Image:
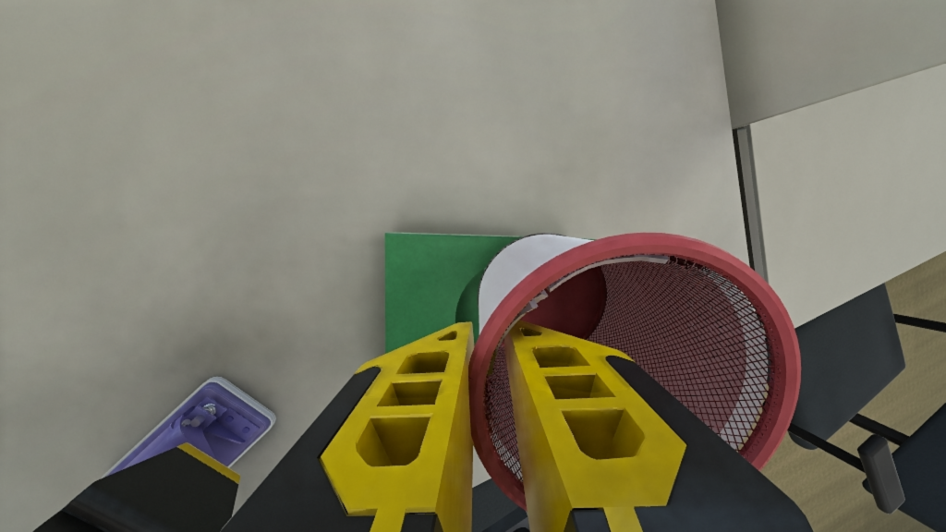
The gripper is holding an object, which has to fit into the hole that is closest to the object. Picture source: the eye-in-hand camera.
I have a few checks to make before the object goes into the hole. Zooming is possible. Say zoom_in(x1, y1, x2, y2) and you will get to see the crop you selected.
zoom_in(350, 180, 650, 480)
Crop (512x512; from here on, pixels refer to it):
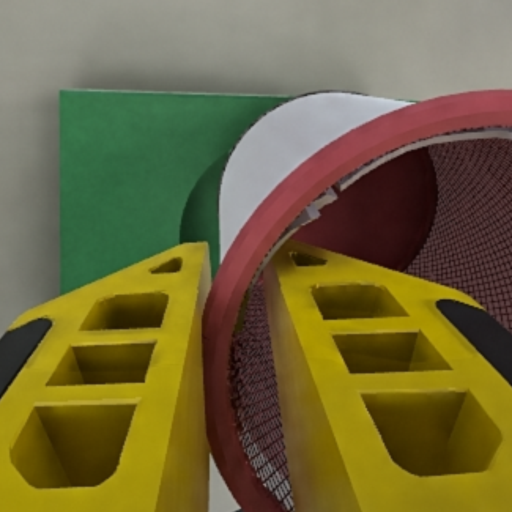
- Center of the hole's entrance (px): (277, 233)
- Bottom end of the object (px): (327, 200)
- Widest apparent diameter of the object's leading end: 222 px
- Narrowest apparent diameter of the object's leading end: 208 px
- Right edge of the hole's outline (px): (367, 227)
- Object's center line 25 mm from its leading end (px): (347, 224)
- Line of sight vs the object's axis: 22.2 degrees
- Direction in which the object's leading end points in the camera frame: [-0.01, -0.18, 0.98]
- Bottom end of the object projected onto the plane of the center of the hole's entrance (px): (295, 182)
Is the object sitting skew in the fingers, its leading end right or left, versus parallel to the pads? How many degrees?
2.0 degrees left
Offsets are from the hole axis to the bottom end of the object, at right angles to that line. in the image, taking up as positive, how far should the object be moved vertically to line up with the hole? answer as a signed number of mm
-21.7 mm
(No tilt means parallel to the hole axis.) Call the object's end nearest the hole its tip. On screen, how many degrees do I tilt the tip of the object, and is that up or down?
2.6°, down
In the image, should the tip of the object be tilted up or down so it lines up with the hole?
down
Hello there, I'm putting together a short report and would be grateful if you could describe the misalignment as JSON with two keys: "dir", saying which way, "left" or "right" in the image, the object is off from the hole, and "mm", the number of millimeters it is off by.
{"dir": "right", "mm": 7.5}
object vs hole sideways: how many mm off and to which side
7.5 mm, right
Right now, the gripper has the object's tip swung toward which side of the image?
Right
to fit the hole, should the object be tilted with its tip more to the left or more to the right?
left
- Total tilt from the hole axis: 11.6 degrees
